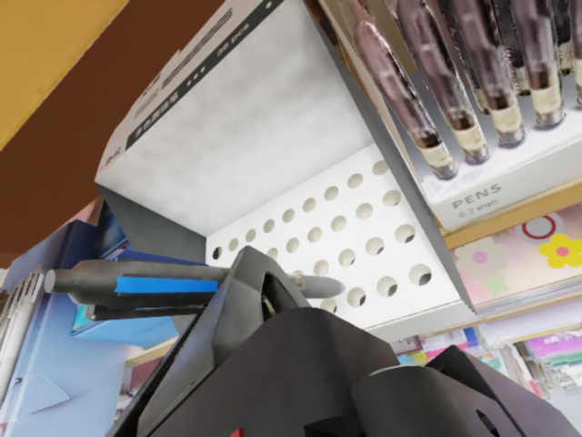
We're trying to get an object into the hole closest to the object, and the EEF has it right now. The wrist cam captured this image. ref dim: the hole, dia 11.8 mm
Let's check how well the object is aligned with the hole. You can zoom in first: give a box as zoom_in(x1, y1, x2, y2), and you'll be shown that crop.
zoom_in(300, 220, 400, 320)
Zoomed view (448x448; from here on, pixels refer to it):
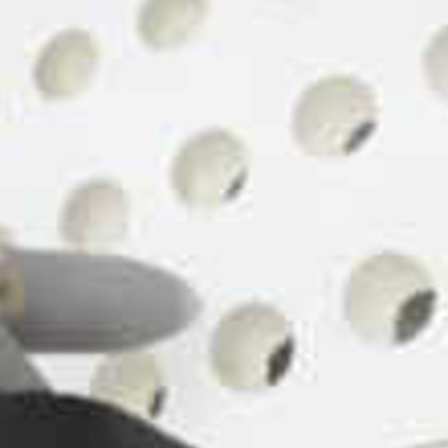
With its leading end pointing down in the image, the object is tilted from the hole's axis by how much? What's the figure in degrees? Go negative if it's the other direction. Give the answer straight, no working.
-11
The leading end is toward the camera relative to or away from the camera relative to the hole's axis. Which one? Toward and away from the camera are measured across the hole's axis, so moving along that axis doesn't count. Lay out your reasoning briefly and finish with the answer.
Leading end at [195, 305], hole at [251, 347]
Gap along the axis ≈ 11.7 mm
Pushed straight in, it lands at [239, 329]
Its miss has a component of 18.7 px away from the camera
Scale that way ≈ 7.04 px/mm
Offset = 18.7 / 7.04 = 2.7 mm
Answer: away
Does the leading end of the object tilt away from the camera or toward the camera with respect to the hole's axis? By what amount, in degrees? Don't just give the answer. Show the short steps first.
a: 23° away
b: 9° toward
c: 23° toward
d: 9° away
Leading end at [195, 305]
30 mm back along its center line: [77, 302]
If it were straight, that would be at [65, 234]
The difference has a component of 36.4 px toward the camera
At about 7.54 px/mm, that's 36.4 / 7.54 = 4.8 mm
Its back end leans asin(4.8 / 30) = 9° that way, so its leading end points away from the camera
Answer: d
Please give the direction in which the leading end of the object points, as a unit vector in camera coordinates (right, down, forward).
[0.55, 0.18, 0.82]
